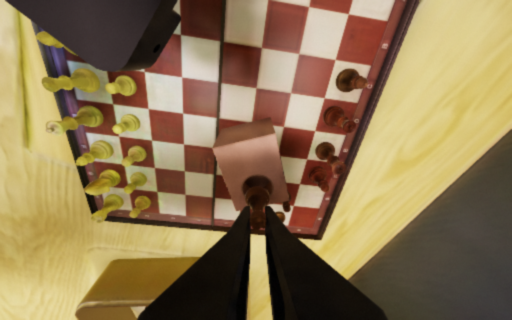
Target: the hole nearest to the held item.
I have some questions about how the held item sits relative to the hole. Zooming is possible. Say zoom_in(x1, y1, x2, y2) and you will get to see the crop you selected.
zoom_in(210, 150, 310, 250)
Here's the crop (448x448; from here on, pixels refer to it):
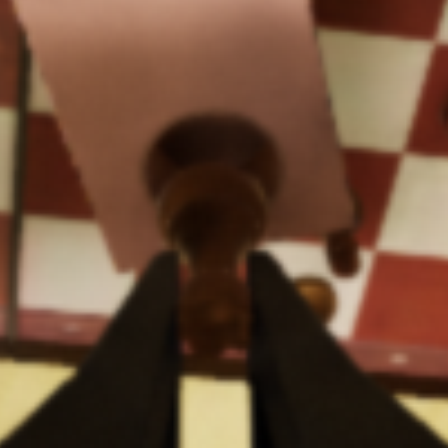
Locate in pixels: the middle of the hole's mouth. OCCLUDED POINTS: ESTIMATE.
(212, 172)
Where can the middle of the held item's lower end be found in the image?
(212, 206)
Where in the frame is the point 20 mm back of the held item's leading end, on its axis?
(214, 304)
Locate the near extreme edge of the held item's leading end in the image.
(210, 160)
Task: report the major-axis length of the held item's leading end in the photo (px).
108 px
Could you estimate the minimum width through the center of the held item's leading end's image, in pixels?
88 px
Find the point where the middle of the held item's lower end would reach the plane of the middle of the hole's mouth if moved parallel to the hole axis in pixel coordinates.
(211, 172)
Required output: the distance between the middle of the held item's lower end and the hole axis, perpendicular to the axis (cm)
0.03 cm
